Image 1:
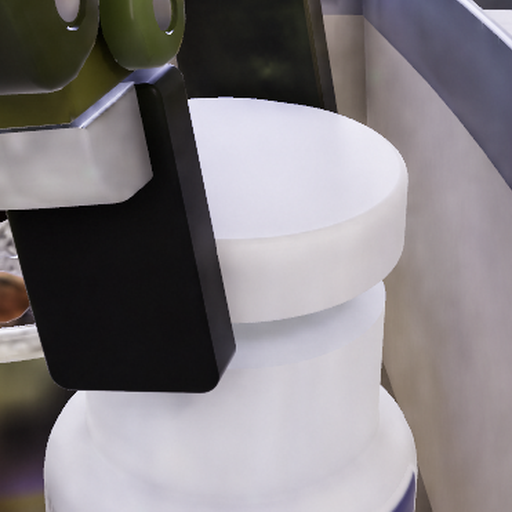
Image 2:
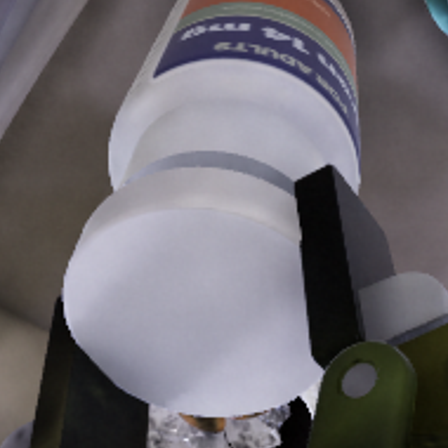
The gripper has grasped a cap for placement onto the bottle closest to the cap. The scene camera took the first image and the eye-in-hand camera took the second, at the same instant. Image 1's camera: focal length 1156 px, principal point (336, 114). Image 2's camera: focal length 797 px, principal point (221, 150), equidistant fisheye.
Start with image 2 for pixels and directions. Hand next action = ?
Move the cap 2 mm towards the camera. Then slide it straight on.
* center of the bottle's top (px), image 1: (234, 284)
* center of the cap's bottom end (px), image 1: (229, 231)
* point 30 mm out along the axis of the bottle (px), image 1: (237, 74)
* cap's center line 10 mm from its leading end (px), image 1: (230, 163)
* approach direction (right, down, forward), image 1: [-0.04, 0.94, 0.35]
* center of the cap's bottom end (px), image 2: (208, 283)
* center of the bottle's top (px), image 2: (215, 250)
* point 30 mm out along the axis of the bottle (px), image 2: (189, 370)
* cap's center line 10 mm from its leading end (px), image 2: (201, 321)
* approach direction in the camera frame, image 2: [0.12, -0.50, 0.86]
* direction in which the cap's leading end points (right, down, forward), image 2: [0.11, -0.49, 0.86]
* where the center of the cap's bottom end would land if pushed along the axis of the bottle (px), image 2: (214, 257)
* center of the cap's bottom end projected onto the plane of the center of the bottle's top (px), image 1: (229, 279)
